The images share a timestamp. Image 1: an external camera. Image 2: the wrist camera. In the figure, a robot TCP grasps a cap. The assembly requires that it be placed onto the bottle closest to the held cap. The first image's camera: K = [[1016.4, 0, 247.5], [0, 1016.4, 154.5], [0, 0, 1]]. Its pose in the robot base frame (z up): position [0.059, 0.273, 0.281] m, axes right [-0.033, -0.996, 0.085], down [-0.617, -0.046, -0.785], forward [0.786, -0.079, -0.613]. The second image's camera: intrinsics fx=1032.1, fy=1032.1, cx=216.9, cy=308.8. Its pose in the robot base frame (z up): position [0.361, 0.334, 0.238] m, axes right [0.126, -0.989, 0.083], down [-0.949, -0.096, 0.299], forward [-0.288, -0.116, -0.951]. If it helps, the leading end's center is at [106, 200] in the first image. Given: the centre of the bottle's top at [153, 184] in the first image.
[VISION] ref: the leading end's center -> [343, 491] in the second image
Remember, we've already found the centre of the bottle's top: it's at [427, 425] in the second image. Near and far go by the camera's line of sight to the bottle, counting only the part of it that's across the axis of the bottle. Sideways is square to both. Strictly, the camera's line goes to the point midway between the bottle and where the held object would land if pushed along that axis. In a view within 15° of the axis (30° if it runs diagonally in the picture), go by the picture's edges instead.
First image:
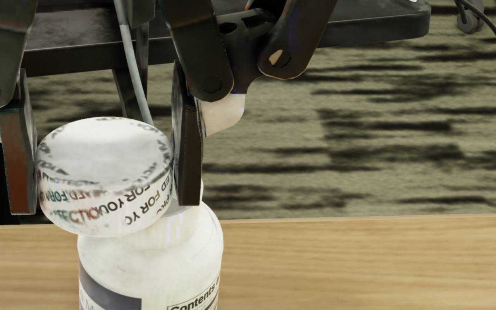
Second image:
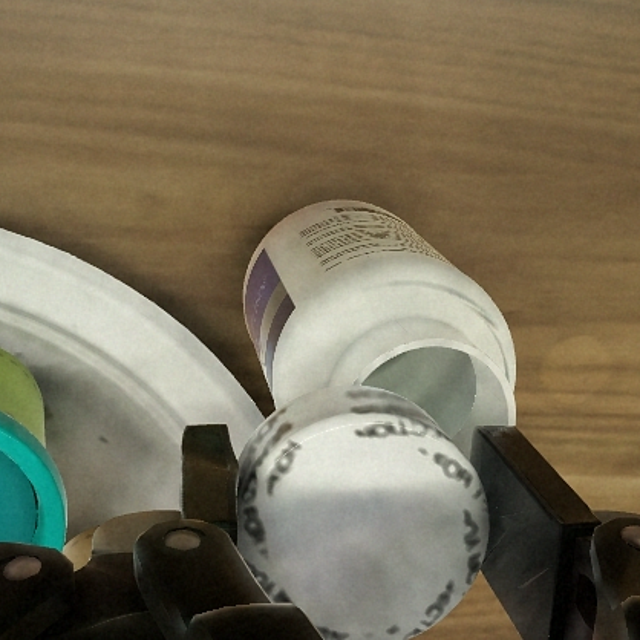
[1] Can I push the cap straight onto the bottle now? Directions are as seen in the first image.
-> Not yet. Swing the cap's tail end 5 deg closer to the camera, pivoting on its leading end. Move the cap 13.8 mm right and 11.1 mm farther from the camera. Then push it straight on.
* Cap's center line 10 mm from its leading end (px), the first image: [105, 171]
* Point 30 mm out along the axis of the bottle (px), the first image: [156, 104]
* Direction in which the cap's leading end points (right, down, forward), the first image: [-0.05, 0.83, 0.55]
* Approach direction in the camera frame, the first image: [-0.08, 0.79, 0.61]
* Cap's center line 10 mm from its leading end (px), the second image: [354, 515]
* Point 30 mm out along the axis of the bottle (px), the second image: [486, 512]
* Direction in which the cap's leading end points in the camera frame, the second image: [-0.06, -0.22, 0.97]
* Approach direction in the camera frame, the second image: [-0.08, -0.30, 0.95]
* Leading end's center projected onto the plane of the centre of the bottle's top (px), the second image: [339, 482]
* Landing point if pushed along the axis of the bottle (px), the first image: [106, 208]
